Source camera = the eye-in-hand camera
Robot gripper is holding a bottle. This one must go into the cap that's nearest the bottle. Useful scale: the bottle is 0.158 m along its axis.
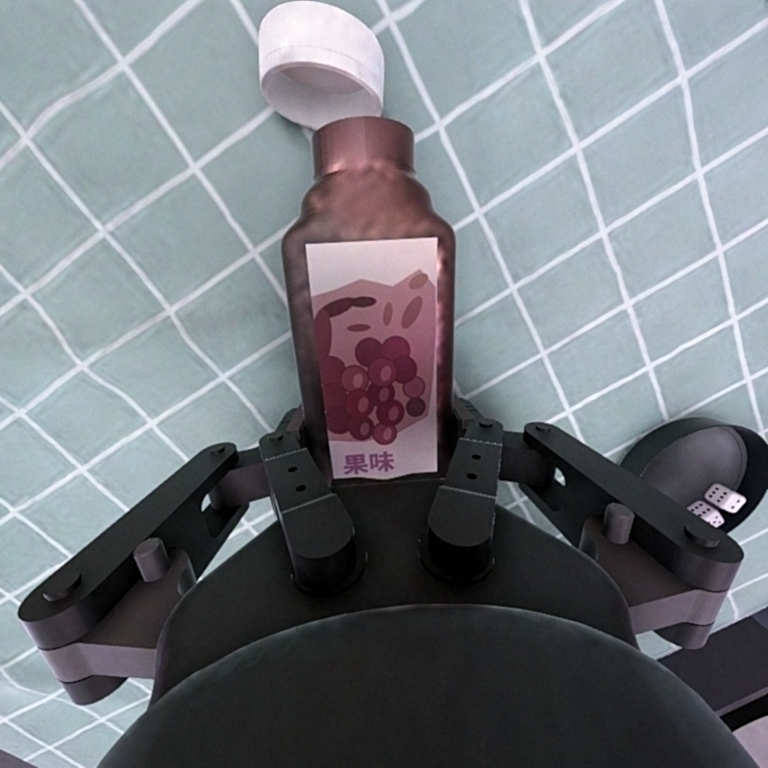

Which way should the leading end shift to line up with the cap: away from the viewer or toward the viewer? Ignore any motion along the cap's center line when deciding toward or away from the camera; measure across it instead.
away
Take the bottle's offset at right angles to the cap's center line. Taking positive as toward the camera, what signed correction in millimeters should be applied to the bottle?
-3.6 mm
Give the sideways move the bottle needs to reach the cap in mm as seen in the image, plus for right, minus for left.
-13.9 mm
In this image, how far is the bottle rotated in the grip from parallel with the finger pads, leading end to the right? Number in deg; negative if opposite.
0
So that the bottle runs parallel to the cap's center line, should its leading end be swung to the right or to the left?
right
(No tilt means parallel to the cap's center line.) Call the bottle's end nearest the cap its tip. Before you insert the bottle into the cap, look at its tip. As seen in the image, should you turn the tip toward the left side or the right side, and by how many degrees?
The right side, 7 degrees
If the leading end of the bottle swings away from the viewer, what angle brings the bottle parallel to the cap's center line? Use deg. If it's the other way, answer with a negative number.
-1
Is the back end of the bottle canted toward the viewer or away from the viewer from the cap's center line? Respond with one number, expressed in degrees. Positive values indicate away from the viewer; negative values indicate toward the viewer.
-1
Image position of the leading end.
[362, 143]
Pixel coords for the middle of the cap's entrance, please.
[323, 103]
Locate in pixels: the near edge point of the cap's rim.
[320, 67]
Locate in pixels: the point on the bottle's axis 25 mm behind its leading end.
[367, 221]
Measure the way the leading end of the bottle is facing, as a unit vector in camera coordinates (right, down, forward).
[-0.06, -0.96, -0.29]
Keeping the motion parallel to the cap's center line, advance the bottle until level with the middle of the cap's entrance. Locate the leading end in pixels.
[364, 104]
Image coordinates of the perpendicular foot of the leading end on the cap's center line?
[323, 141]
